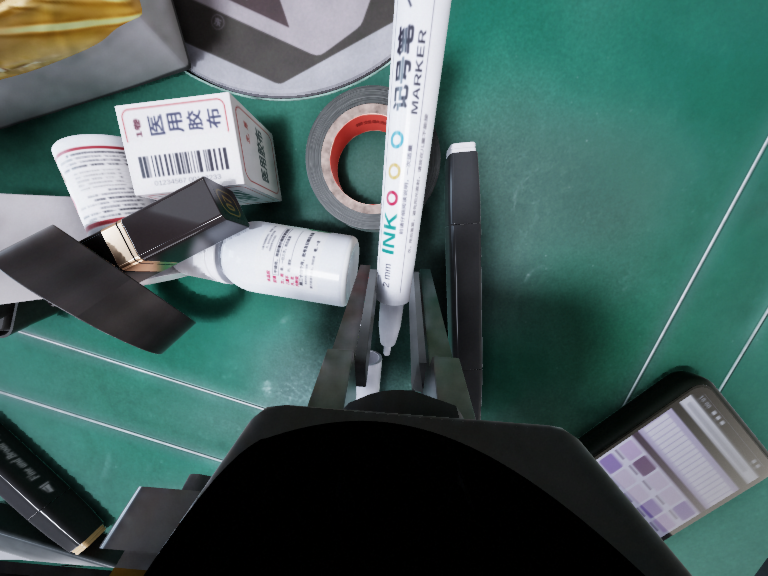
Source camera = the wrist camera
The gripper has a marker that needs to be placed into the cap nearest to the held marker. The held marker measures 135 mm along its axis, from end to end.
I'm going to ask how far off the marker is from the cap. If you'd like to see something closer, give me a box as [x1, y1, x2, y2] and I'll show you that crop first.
[320, 280, 450, 410]
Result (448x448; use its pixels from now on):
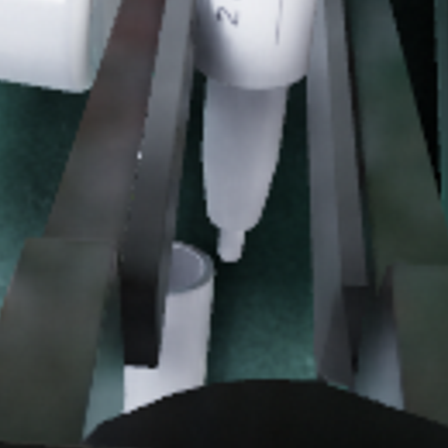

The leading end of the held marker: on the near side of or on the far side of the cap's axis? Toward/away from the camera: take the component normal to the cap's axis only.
near side

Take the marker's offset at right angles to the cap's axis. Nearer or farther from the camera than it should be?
nearer

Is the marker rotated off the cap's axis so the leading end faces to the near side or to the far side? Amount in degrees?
far side, 9°

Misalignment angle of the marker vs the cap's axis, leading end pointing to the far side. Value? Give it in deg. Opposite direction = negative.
9

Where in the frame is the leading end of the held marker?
(229, 259)

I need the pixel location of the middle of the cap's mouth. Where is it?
(167, 266)

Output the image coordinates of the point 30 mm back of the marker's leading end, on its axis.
(248, 75)

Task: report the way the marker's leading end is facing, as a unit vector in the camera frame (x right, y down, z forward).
[-0.07, 0.89, 0.45]

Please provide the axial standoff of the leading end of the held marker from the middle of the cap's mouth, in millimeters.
8.4 mm

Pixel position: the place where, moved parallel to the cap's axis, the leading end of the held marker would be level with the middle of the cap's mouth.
(225, 309)

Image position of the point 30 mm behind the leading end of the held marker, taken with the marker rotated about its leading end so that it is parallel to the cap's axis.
(245, 60)
